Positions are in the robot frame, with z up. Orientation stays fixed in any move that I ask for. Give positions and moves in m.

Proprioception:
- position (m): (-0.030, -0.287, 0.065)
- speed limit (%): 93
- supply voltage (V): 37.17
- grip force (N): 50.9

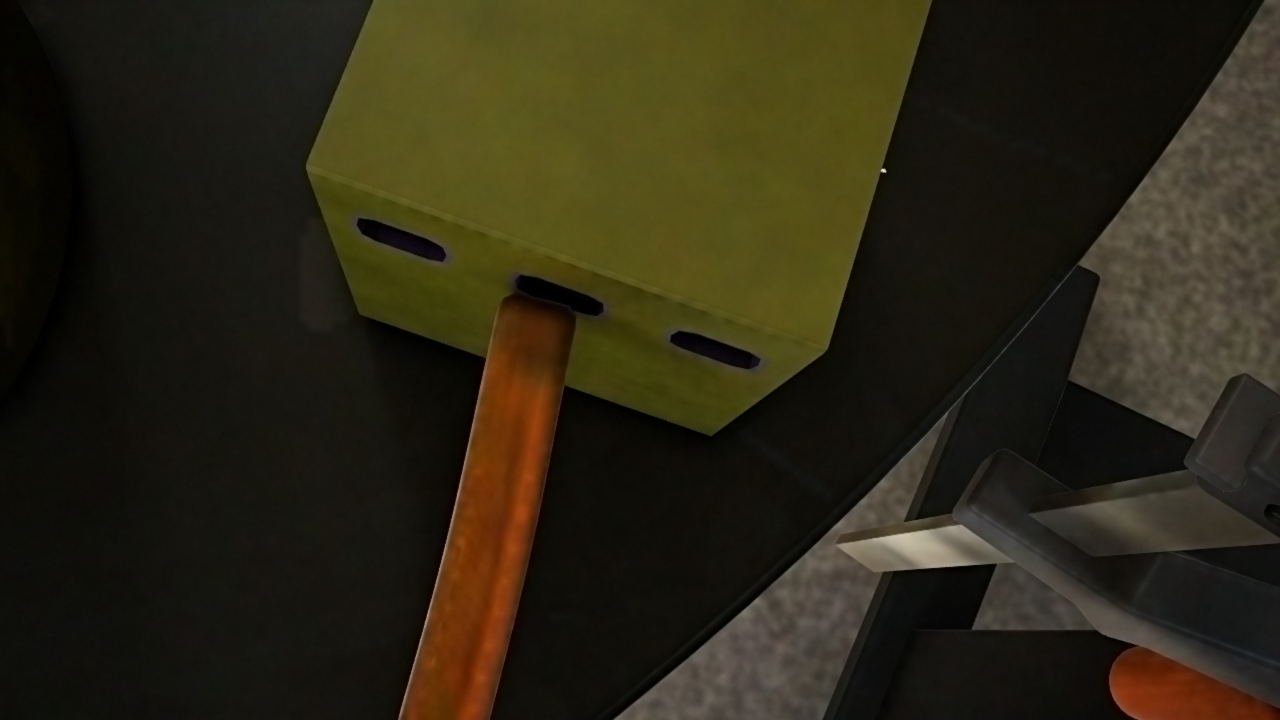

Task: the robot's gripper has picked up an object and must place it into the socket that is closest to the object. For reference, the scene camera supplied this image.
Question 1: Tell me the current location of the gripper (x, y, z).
(-0.030, -0.287, 0.065)
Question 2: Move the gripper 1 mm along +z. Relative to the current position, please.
(0.000, 0.000, 0.001)
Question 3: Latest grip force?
50.9 N
